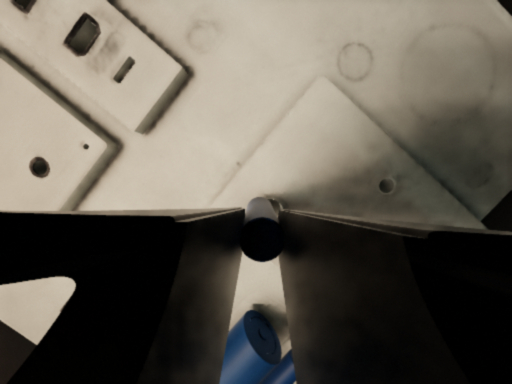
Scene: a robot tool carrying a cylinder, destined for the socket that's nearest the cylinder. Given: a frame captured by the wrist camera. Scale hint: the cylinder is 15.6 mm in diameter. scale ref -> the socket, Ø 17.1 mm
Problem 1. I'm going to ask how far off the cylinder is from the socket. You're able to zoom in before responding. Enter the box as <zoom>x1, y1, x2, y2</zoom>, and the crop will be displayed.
<zoom>220, 180, 320, 280</zoom>
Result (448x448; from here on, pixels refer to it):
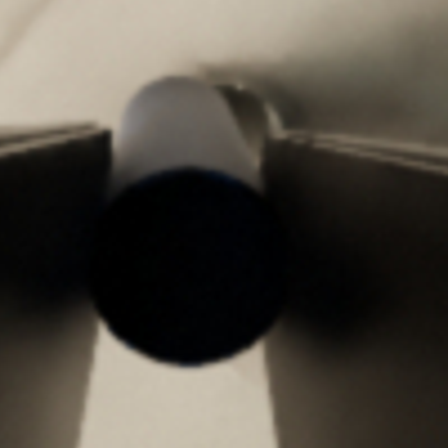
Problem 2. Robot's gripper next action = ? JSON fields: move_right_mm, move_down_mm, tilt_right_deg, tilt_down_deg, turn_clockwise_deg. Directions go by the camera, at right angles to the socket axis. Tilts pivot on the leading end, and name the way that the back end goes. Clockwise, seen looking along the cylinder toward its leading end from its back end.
{"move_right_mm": 6.3, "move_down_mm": 2.4, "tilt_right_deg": 1, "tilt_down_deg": -1, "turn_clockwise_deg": 0}
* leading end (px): [177, 131]
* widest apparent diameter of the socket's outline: 125 px
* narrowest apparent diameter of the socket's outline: 121 px
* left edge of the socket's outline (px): [159, 147]
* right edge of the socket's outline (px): [284, 146]
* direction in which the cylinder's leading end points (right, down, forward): [0.00, -0.11, 0.99]
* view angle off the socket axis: 13°
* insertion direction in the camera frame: [-0.01, -0.10, 0.99]
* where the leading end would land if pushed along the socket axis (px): [176, 129]
